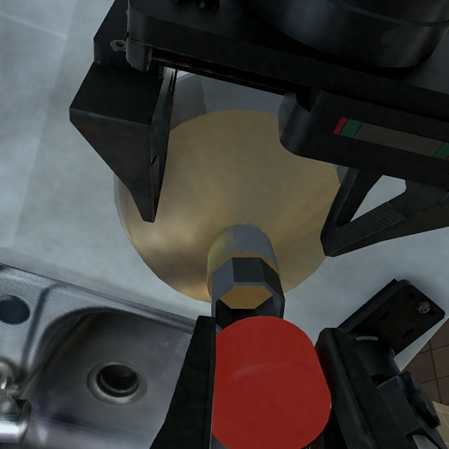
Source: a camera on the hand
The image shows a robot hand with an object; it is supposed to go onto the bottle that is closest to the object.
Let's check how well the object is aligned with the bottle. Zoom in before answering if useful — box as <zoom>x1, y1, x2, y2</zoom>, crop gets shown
<zoom>150, 239, 360, 449</zoom>
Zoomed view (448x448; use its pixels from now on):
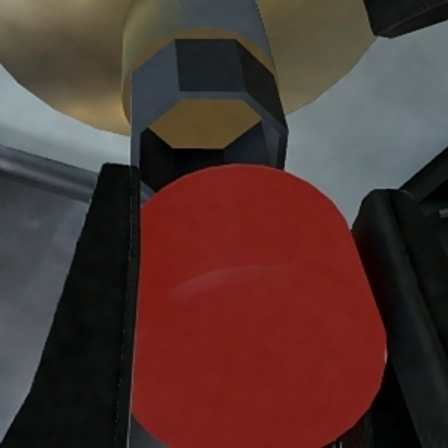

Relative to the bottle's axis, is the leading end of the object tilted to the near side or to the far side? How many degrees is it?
far side, 4°

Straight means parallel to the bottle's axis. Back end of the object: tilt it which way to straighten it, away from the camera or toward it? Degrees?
Away from the camera, 4°

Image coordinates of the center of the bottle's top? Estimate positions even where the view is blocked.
[208, 157]

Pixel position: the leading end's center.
[235, 256]

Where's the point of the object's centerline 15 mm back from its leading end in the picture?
[247, 341]

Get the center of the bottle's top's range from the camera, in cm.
14.0 cm

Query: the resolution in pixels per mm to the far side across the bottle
5.0

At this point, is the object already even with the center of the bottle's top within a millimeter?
no

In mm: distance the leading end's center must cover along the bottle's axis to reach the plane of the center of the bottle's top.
21.4 mm

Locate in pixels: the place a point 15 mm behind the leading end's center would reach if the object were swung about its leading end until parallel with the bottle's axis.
[248, 347]

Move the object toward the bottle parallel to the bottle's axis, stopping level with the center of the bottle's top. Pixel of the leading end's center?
[220, 156]

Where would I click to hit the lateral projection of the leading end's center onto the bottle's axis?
[222, 257]
